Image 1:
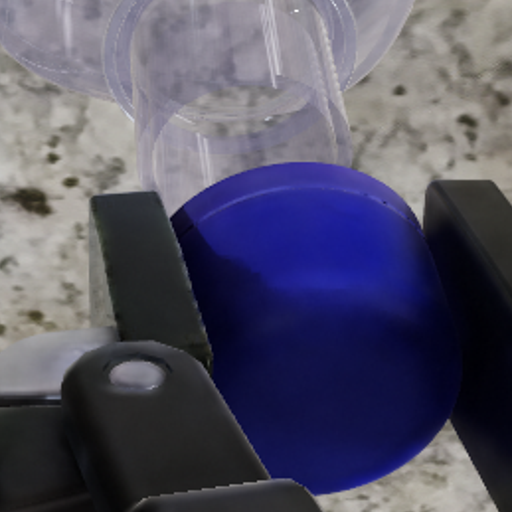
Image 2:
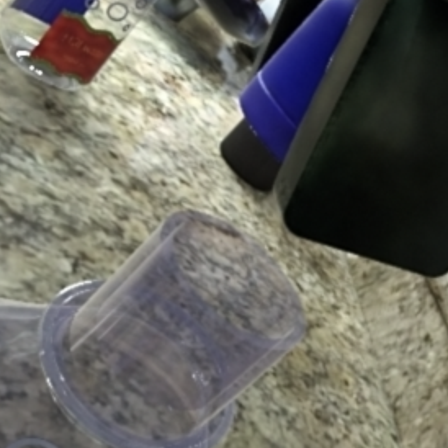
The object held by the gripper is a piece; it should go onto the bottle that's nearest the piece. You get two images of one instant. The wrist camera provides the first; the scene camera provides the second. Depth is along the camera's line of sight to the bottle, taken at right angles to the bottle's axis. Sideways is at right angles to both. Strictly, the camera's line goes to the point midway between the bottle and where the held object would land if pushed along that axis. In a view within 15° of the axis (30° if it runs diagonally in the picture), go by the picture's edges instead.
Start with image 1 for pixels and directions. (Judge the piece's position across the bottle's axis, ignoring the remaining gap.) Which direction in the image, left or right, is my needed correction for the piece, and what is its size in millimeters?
Left, 2.3 mm

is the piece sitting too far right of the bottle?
yes

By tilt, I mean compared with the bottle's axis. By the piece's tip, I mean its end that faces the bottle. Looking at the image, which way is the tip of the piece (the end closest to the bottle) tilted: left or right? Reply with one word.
left
